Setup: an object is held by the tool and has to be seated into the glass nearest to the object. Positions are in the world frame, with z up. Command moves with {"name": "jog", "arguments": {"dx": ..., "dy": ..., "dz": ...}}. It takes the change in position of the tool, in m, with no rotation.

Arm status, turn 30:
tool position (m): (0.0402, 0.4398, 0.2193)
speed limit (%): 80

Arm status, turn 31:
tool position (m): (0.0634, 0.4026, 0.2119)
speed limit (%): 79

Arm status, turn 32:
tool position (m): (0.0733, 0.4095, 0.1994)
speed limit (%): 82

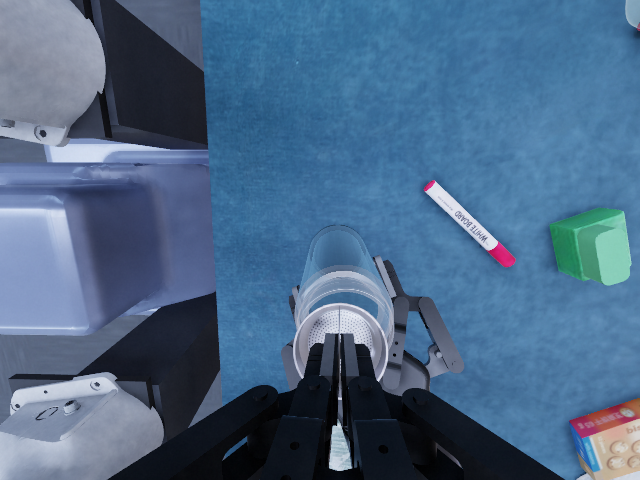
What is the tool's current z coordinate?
0.1994 m

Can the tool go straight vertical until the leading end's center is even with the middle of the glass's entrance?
{"name": "jog", "arguments": {"dx": 0.0000, "dy": 0.0000, "dz": -0.0138}}

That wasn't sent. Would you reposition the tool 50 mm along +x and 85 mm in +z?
{"name": "jog", "arguments": {"dx": 0.0500, "dy": 0.0000, "dz": 0.0850}}

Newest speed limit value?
82%
